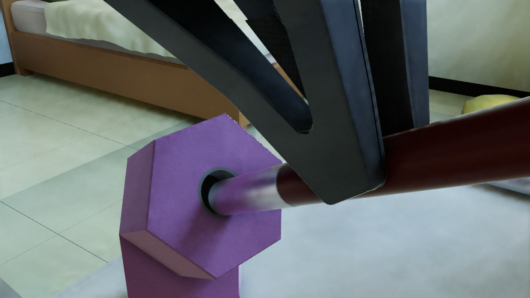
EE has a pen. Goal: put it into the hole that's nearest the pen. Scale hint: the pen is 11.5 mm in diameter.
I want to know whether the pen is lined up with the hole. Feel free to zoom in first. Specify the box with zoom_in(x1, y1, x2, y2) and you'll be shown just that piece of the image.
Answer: zoom_in(170, 150, 290, 270)
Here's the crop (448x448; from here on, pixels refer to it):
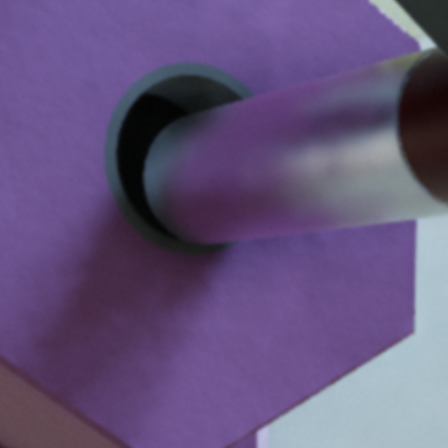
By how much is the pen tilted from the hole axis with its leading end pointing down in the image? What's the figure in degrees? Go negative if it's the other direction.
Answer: -1
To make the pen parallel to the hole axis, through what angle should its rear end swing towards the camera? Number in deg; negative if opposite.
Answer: 0
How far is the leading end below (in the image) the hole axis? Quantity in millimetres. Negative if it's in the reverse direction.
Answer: 2.0
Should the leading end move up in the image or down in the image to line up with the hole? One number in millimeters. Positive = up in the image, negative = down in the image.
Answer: 2.0
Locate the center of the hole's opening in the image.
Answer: [194, 157]
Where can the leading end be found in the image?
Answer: [200, 179]
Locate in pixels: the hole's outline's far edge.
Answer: [265, 139]
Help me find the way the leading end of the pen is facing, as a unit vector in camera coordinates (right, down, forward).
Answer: [-0.52, 0.18, 0.84]
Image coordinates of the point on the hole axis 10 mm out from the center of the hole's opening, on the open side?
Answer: [246, 143]
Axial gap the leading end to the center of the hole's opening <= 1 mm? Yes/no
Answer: Yes
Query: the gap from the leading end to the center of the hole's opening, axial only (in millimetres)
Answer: 0.2 mm
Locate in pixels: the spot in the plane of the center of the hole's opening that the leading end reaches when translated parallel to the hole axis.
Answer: [199, 179]
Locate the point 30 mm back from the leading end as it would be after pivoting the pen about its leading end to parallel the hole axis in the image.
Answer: [379, 136]
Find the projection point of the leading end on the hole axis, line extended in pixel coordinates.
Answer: [195, 157]
